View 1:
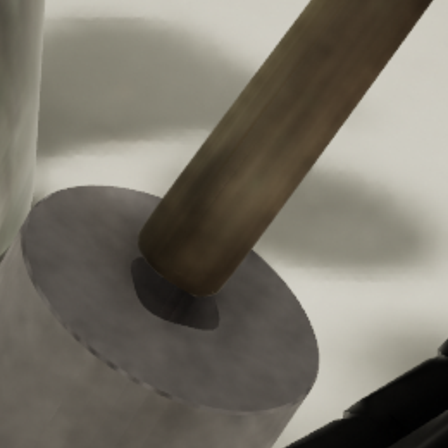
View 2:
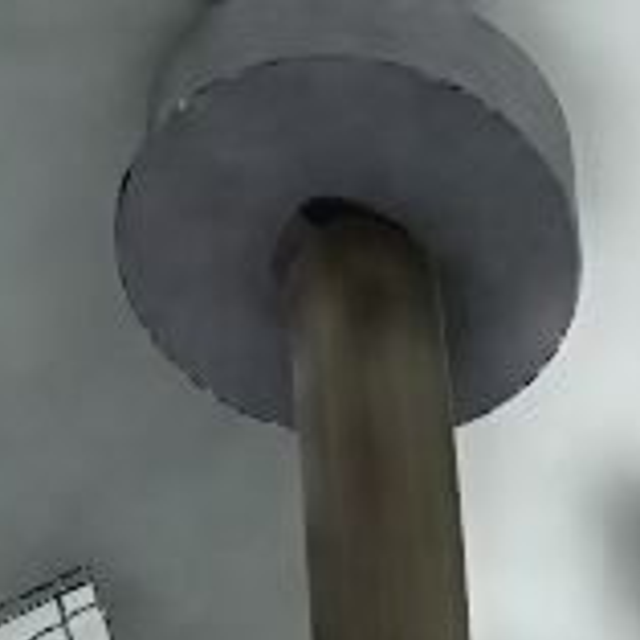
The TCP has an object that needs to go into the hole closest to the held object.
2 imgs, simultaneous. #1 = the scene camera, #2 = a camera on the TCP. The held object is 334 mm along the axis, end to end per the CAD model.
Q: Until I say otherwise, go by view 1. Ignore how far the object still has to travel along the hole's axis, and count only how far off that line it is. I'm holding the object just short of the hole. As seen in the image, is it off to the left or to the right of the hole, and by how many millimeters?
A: To the left, 3 mm

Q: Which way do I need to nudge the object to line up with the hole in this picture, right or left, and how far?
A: Right, 3 mm

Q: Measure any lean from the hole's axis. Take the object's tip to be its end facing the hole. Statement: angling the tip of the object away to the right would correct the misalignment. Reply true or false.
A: true

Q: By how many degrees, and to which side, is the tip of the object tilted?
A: 5° to the left

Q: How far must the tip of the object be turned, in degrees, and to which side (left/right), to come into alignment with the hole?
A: 5 degrees, right

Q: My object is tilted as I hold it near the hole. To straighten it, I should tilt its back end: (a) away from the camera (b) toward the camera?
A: b
